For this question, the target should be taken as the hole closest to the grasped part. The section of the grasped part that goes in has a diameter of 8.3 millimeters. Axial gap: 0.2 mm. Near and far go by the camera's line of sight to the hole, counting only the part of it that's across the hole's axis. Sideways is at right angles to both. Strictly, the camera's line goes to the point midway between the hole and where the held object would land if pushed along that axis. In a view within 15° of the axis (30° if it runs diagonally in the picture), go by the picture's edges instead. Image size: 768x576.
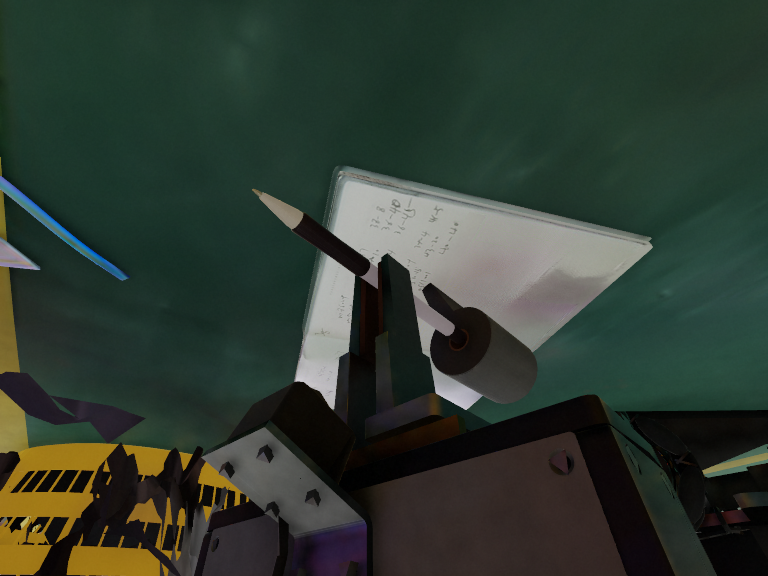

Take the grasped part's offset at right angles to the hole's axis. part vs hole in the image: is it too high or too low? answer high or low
high
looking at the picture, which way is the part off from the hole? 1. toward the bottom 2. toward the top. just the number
2
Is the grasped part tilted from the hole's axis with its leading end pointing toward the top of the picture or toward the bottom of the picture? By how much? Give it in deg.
1.0° down
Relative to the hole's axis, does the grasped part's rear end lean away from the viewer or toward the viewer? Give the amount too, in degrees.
1.2° toward
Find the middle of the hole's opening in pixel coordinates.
(458, 339)
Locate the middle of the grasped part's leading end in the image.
(460, 337)
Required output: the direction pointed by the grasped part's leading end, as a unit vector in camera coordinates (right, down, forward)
[0.67, 0.47, 0.58]
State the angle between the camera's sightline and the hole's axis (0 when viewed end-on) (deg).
42.1
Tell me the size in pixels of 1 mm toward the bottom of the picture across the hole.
1.7
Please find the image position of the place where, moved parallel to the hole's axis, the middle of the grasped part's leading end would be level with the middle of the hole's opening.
(460, 337)
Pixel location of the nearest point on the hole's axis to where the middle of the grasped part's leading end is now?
(458, 339)
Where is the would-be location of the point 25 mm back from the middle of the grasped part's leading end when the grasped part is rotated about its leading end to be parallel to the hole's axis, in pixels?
(434, 319)
